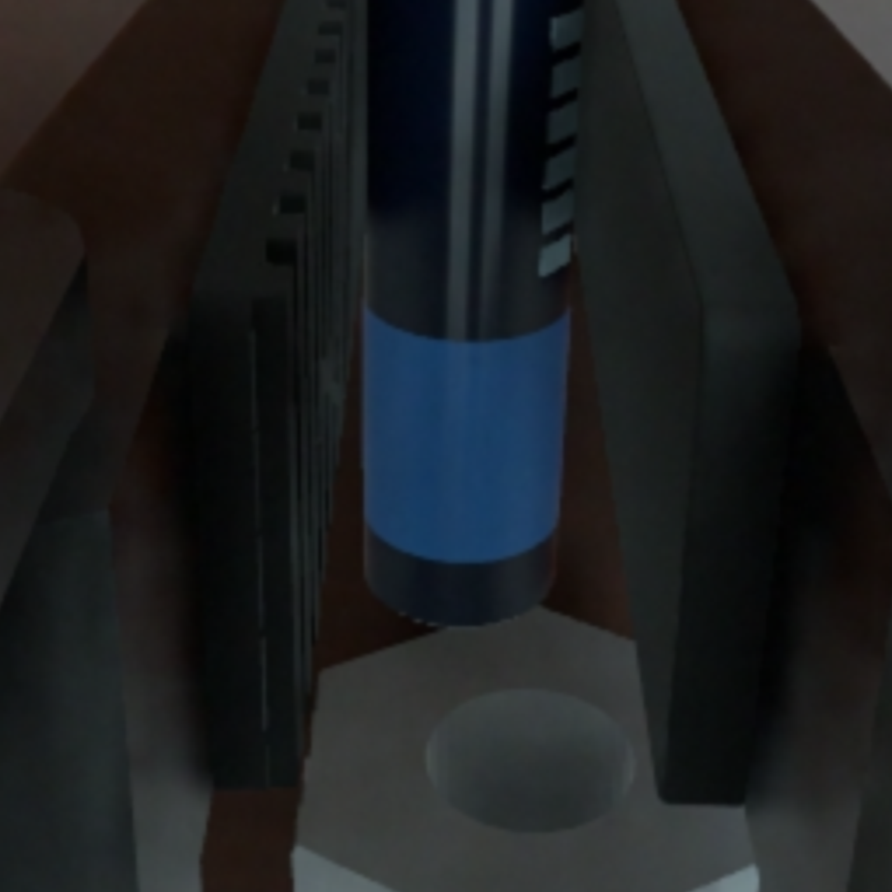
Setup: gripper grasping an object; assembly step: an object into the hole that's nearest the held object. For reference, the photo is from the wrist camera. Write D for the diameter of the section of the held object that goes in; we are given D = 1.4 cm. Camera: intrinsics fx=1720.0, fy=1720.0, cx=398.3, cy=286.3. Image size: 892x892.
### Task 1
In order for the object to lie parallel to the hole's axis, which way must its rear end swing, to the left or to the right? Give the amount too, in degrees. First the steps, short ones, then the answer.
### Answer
Leading end at (458, 591)
30 mm back along its center line: (468, 218)
If it were straight, that would be at (457, 220)
The difference has a component of 10.9 px to the right
At about 15.11 px/mm, that's 10.9 / 15.11 = 0.7 mm
Its rear end leans asin(0.7 / 30) = 1° that way, so its leading end points to the left
Answer: Left, 1°

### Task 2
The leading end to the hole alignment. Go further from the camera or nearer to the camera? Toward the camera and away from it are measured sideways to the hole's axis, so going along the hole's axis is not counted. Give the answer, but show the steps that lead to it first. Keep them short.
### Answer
Leading end at (458, 591), hole at (529, 757)
Gap along the axis ≈ 10.4 mm
Pushed straight in, it lands at (458, 702)
Its miss has a component of 53.2 px further from the camera
Scale that way ≈ 9.01 px/mm
Offset = 53.2 / 9.01 = 5.9 mm
Answer: Nearer

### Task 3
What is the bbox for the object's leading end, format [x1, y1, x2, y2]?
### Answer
[371, 541, 546, 645]

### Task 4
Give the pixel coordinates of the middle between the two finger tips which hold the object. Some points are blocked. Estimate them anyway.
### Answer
(472, 37)

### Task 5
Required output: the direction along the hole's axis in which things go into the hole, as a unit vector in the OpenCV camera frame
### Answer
[0.02, 0.90, 0.44]
